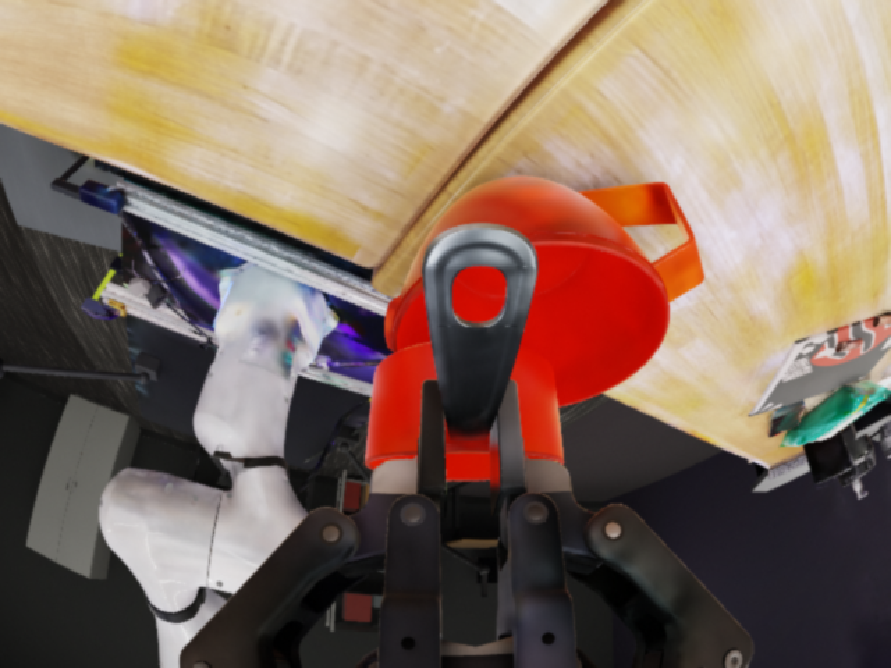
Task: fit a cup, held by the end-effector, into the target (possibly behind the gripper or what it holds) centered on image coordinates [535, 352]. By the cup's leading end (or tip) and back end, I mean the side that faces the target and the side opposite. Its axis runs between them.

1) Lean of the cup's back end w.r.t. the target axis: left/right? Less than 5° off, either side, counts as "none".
none

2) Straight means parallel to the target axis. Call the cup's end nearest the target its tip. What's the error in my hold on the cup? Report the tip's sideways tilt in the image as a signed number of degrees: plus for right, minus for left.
2°

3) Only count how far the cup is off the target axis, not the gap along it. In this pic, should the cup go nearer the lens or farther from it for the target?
Nearer

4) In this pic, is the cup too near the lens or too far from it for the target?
Too far

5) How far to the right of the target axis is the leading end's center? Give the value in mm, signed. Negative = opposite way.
-35

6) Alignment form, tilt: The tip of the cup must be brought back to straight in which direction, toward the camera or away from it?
The tip must be brought back 9° away from the camera.

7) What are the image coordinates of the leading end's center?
[464, 378]

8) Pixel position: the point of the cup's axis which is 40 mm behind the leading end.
[464, 460]

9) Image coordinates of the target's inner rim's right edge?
[661, 339]

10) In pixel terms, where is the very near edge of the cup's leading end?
[450, 337]

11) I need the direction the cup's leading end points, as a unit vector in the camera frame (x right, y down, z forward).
[0.01, -0.88, 0.47]

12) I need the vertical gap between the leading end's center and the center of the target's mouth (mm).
9 mm

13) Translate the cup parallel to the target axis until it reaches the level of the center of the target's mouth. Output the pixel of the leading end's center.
[463, 362]

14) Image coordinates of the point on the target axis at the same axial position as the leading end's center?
[537, 367]
